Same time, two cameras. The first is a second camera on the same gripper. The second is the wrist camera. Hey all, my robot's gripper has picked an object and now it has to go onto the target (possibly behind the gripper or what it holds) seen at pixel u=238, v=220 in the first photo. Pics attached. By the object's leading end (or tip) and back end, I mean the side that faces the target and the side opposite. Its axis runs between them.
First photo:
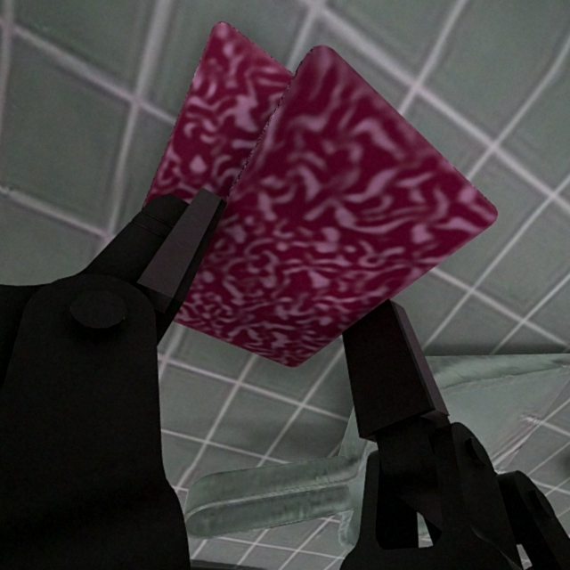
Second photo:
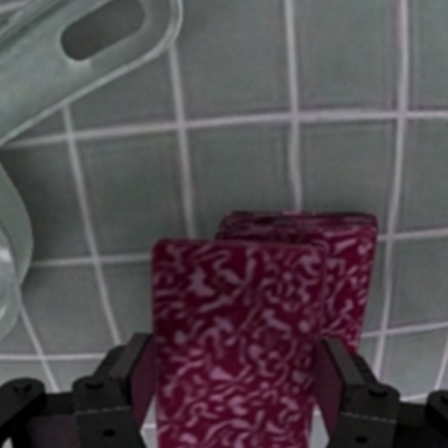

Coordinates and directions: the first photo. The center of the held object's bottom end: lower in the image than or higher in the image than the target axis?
Lower
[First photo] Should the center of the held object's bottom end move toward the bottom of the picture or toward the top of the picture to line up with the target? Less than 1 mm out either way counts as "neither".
Up
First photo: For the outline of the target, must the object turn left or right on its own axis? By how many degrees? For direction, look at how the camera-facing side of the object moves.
1 degree left
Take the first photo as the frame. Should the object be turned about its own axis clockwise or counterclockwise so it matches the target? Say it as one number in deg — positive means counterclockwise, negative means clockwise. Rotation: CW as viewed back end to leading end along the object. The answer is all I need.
1
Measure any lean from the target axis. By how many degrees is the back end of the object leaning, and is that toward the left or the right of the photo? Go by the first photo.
6°, toward the left.
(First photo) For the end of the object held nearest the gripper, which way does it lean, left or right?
left
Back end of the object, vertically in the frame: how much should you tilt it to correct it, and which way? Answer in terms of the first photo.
18°, up
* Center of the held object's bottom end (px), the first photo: [298, 271]
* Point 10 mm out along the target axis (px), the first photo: [236, 226]
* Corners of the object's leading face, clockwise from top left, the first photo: [316, 33], [498, 211], [292, 365], [162, 313]
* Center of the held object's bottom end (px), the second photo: [236, 366]
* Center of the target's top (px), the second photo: [291, 333]
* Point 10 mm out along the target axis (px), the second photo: [296, 350]
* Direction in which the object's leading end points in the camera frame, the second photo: [0.01, -0.14, 0.99]
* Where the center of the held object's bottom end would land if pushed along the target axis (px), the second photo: [233, 334]
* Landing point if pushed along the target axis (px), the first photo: [292, 253]
